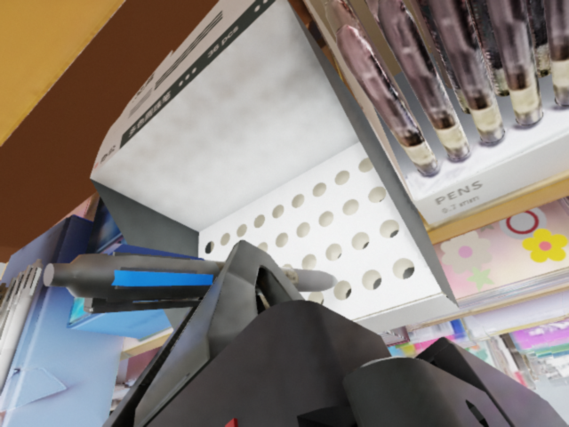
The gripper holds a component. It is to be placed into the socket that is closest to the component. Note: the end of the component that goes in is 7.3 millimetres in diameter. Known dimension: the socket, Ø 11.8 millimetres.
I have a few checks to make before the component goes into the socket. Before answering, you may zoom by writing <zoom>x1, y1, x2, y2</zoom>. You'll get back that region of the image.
<zoom>290, 220, 390, 320</zoom>
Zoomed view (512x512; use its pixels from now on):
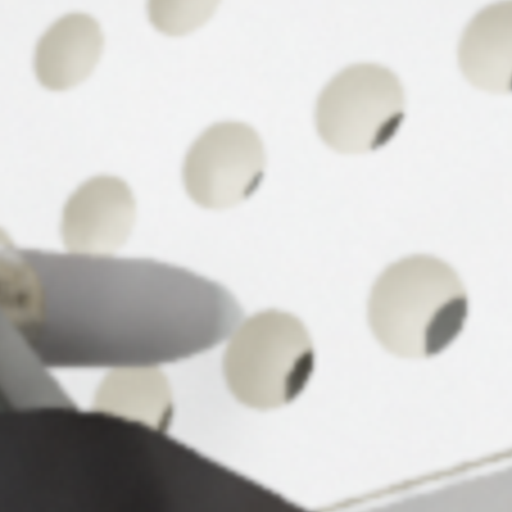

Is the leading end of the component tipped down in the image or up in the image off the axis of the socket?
up

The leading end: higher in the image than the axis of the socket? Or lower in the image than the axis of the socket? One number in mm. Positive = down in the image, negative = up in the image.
-2.8

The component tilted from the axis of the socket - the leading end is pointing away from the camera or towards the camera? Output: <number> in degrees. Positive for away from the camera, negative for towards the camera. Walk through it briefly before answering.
Leading end at (236, 314)
30 mm back along its center line: (104, 310)
If it were straight, that would be at (90, 236)
The difference has a component of 40.0 px towards the camera
At about 8.37 px/mm, that's 40.0 / 8.37 = 4.8 mm
Its rear end leans asin(4.8 / 30) = 9° that way, so its leading end points away from the camera
Answer: 9

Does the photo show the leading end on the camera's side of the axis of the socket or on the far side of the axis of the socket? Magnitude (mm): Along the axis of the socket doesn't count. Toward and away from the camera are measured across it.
camera's side, 0.9 mm

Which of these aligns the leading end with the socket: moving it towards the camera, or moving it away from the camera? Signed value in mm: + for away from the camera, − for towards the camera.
0.9

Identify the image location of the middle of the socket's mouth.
(267, 359)

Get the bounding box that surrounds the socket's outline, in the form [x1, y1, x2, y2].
[221, 308, 314, 410]

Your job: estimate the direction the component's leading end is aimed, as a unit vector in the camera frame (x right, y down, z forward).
[0.55, 0.18, 0.82]

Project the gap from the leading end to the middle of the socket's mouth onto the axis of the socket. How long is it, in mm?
11.7 mm

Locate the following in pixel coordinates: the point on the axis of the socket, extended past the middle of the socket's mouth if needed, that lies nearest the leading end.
(218, 334)

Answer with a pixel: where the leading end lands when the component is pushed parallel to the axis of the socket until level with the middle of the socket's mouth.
(284, 340)
